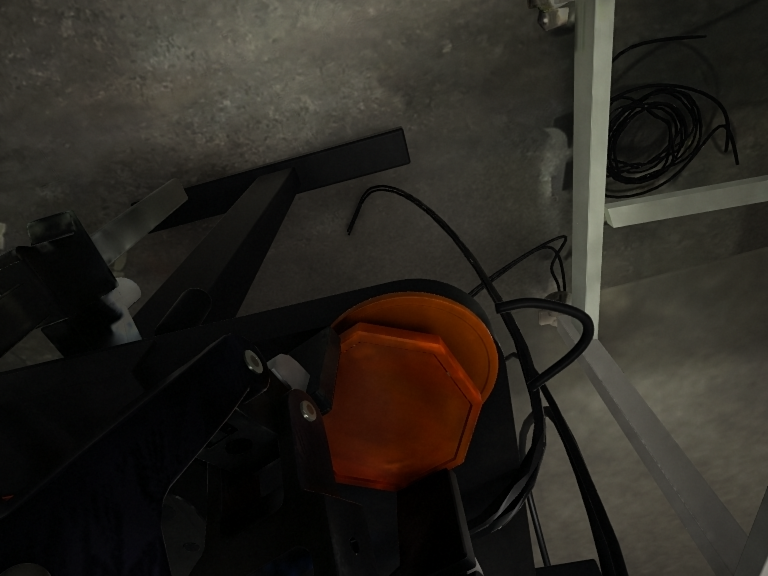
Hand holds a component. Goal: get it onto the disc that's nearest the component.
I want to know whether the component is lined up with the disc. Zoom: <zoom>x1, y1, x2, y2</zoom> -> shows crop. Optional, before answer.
<zoom>170, 180, 520, 530</zoom>
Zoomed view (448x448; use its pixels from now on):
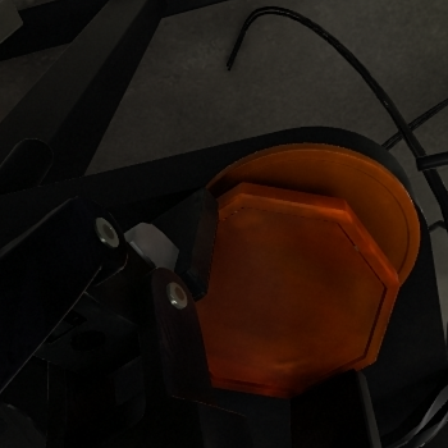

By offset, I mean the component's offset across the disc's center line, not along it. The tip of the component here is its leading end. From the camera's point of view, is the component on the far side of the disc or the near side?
The far side

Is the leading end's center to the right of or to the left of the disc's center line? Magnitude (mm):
left, 9.0 mm

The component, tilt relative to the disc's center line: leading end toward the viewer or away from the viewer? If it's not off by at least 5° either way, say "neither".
away

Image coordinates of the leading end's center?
(272, 290)

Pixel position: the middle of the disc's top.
(302, 250)

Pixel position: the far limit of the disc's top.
(305, 331)

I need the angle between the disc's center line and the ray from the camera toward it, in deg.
42°

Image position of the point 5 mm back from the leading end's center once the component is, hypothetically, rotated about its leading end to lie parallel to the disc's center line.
(272, 304)

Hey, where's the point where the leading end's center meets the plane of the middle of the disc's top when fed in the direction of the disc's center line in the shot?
(271, 268)

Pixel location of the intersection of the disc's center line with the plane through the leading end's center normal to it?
(304, 271)
